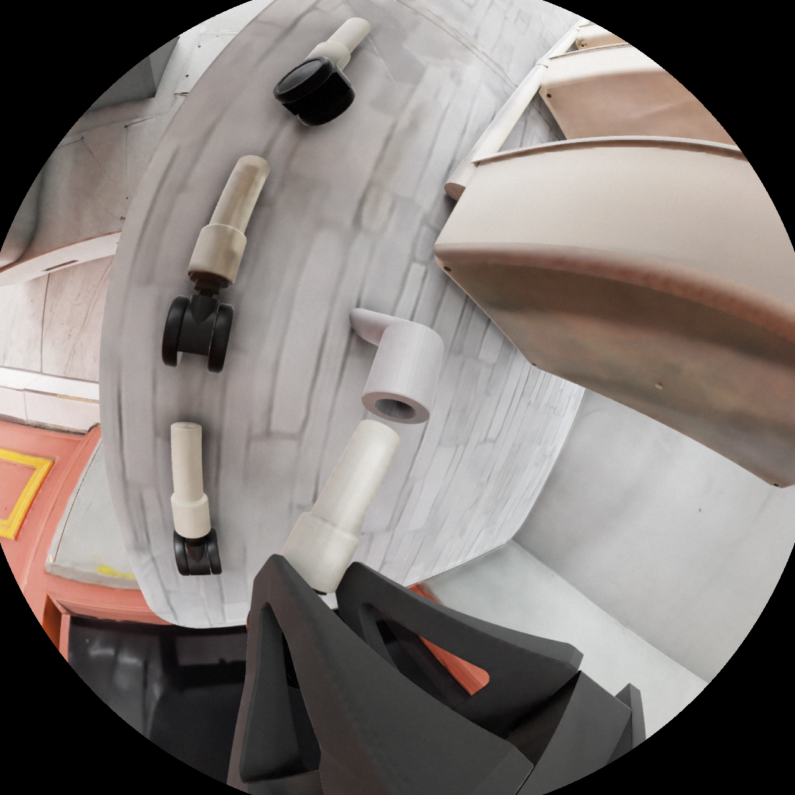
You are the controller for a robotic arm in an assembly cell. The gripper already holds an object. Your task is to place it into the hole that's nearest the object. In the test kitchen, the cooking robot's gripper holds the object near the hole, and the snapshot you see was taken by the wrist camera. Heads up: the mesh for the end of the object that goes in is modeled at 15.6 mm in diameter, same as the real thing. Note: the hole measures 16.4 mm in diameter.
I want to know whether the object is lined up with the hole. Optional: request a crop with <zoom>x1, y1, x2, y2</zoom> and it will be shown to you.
<zoom>250, 300, 570, 620</zoom>
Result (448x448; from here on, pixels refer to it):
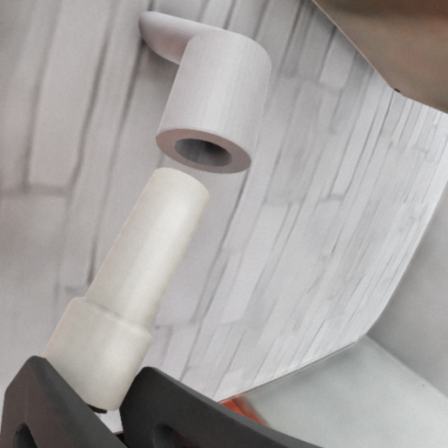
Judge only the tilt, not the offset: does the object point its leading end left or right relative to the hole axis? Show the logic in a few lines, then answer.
Leading end at [182, 185]
50 mm back along its center line: [87, 367]
If it were straight, that would be at [128, 381]
The difference has a component of 41.8 px left
At about 4.48 px/mm, that's 41.8 / 4.48 = 9.3 mm
Its back end leans asin(9.3 / 50) = 11° that way, so its leading end points right
Answer: right
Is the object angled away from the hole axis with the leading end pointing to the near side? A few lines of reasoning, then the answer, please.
If it were straight, the object would be seen about 72° from end-on
It's seen about 68° from end-on
Its back end leans 72 - 68 = 4° to the near side, so its leading end points to the far side
Answer: no
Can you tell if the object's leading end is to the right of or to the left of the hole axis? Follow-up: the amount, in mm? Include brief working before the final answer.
Leading end at [182, 185], hole at [203, 153]
Gap along the axis ≈ 11.7 mm
Pushed straight in, it lands at [194, 144]
Its miss has a component of 11.1 px left
Scale that way ≈ 3.75 px/mm
Offset = 11.1 / 3.75 = 3.0 mm
Answer: 3.0 mm left
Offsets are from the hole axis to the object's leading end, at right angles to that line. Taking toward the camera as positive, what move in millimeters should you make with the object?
-4.4 mm
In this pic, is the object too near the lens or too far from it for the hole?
Too near
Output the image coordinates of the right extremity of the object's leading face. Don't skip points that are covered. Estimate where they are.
[211, 198]
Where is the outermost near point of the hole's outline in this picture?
[206, 141]
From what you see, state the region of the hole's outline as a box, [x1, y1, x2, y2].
[173, 138, 232, 166]
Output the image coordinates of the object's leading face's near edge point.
[186, 172]
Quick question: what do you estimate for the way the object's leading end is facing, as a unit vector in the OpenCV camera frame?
[0.40, -0.77, 0.50]
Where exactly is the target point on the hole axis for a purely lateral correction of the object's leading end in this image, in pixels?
[192, 193]
